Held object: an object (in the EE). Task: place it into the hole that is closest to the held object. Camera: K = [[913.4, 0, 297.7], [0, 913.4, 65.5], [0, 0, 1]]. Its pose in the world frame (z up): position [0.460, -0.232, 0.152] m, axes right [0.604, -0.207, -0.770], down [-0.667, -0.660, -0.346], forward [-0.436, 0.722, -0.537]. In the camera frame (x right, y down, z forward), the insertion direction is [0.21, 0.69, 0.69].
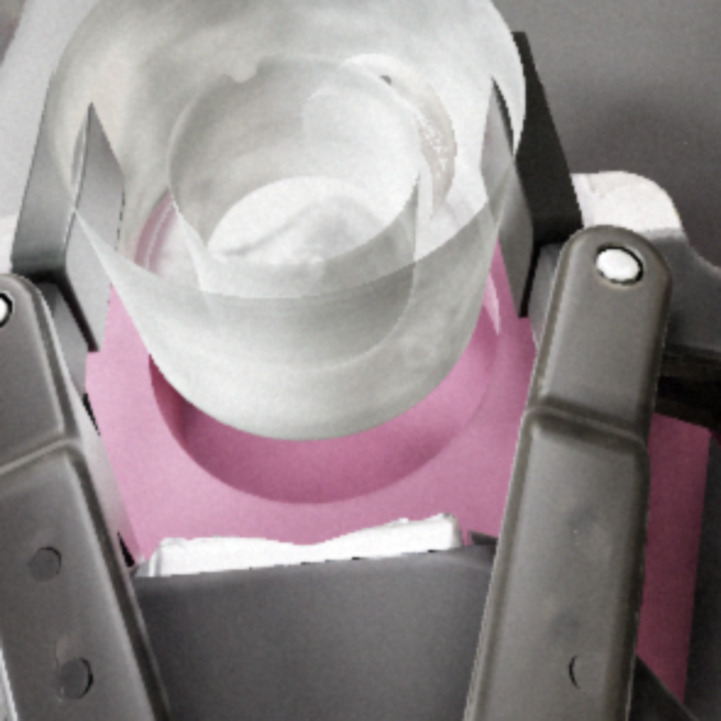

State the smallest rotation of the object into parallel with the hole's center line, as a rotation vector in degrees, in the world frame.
[-5, -7, 4]
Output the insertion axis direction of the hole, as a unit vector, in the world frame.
[-0.64, 0.00, -0.77]
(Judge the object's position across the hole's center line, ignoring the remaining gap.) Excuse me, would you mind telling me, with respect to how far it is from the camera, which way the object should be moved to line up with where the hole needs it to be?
Nearer the camera
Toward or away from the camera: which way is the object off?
Away from the camera
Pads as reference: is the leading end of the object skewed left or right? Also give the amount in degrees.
0°
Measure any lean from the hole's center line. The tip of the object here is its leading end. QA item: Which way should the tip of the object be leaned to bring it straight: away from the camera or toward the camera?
The tip should be leaned 7° toward the camera.
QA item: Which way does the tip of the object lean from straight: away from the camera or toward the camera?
The tip leans 7° away from the camera.
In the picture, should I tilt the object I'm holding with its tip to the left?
No
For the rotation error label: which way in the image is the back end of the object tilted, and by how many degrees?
Right, 6°
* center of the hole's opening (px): (318, 318)
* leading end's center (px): (307, 265)
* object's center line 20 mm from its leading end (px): (299, 202)
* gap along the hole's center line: 7 mm
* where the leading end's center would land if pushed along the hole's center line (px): (315, 286)
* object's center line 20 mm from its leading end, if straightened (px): (281, 194)
